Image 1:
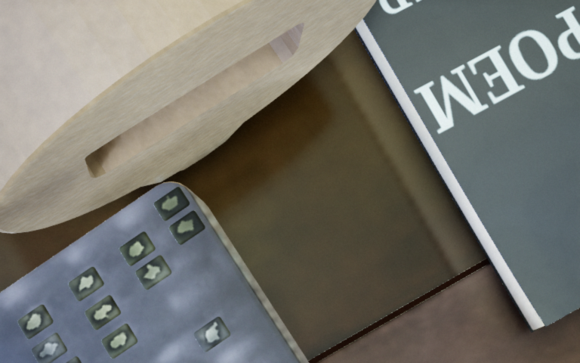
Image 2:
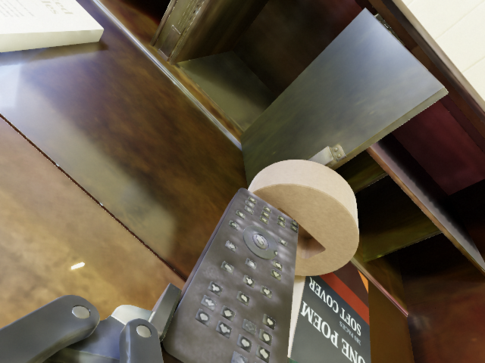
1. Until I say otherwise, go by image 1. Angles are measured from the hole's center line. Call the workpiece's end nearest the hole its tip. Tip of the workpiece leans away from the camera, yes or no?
Yes
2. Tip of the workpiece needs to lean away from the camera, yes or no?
No
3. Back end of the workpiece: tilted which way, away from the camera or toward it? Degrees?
Toward the camera, 7°
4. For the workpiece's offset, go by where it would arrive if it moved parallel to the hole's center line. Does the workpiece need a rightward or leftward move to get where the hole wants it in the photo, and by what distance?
Rightward, 41.6 mm
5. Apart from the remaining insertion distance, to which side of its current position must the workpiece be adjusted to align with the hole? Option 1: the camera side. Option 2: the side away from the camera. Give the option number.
2
